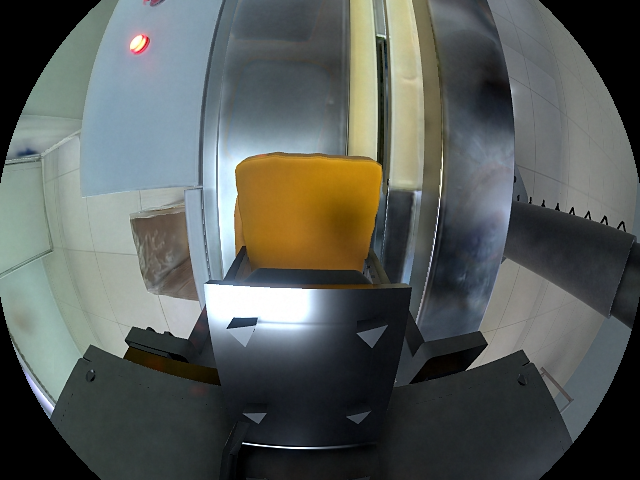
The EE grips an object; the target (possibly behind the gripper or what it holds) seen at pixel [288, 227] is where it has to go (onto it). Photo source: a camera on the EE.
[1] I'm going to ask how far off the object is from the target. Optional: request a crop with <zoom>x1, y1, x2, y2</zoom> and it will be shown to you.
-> <zoom>150, 70, 420, 340</zoom>
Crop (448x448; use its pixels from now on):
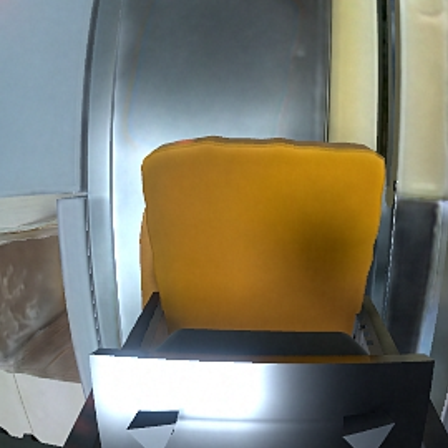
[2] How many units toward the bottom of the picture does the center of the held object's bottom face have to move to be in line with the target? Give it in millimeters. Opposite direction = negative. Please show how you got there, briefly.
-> Leading end at (260, 259), target at (229, 260)
Gap along the axis ≈ 20.8 mm
Pushed straight on, it lands at (261, 247)
Its miss has a component of 12.6 px toward the top of the picture
Scale that way ≈ 2.5 px/mm
Offset = 12.6 / 2.5 = 5.0 mm
Answer: 5.0
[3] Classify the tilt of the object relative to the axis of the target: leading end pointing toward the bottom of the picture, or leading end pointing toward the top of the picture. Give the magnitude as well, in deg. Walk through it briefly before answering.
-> Leading end at (260, 259)
10 mm back along its center line: (260, 273)
If it were straight, that would be at (259, 266)
The difference has a component of 7.8 px toward the bottom of the picture
At about 3.13 px/mm, that's 7.8 / 3.13 = 2.5 mm
Its back end leans asin(2.5 / 10) = 14° that way, so its leading end points toward the top of the picture
Answer: up, 14 deg
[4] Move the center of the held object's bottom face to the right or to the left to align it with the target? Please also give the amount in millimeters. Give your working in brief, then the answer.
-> Leading end at (260, 259), target at (229, 260)
Gap along the axis ≈ 20.8 mm
Pushed straight on, it lands at (261, 247)
Its miss has a component of 33.1 px to the right
Scale that way ≈ 2.55 px/mm
Offset = 33.1 / 2.55 = 13.0 mm
Answer: left, 13.0 mm
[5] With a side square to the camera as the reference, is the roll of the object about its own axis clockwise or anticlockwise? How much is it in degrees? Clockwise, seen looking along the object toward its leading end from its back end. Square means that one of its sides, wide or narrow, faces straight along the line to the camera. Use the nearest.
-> 0 deg
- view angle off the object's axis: 27 deg
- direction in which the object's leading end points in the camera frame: [-0.04, -0.51, 0.86]
